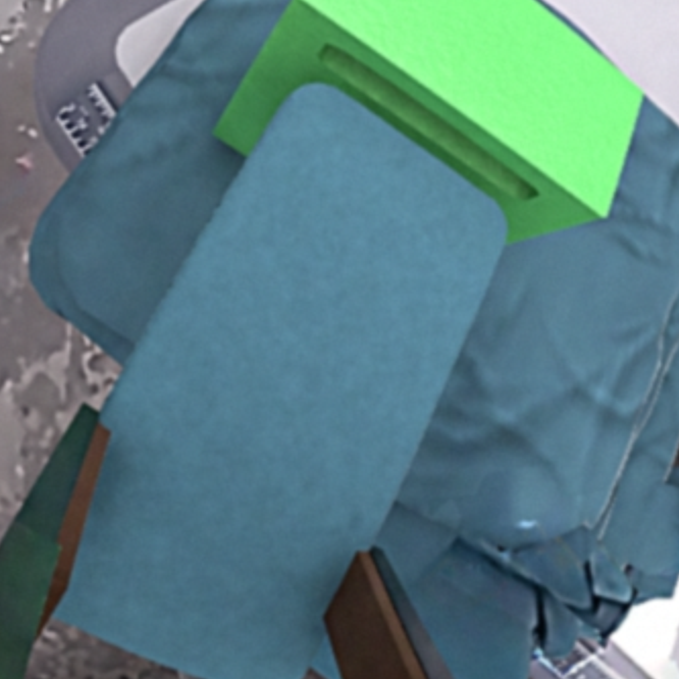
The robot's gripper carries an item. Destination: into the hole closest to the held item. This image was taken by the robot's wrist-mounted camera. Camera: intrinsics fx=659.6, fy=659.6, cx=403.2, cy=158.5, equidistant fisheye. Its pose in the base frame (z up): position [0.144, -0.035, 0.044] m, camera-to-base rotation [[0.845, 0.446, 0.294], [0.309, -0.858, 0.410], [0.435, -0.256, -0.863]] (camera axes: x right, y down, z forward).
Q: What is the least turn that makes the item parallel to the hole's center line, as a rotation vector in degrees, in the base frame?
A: [0, 0, 0]
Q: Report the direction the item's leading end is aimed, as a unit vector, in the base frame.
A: [0.12, 0.99, 0.00]
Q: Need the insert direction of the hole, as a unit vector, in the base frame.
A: [0.12, 0.99, 0.00]
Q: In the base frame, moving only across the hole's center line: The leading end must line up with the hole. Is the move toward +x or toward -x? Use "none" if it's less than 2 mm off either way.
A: none
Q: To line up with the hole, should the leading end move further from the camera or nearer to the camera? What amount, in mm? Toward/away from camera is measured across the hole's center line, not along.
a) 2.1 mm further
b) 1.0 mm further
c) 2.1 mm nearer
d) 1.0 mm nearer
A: c
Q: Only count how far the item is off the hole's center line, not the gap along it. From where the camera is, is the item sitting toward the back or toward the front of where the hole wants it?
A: back
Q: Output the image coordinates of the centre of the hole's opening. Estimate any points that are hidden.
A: [432, 126]
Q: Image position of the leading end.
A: [411, 149]
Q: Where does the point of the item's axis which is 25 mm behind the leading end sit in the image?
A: [361, 247]
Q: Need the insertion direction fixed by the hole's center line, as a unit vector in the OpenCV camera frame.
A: [0.41, -0.80, 0.44]
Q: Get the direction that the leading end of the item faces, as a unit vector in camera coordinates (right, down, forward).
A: [0.41, -0.80, 0.45]
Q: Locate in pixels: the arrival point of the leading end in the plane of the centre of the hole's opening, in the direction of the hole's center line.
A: [423, 127]
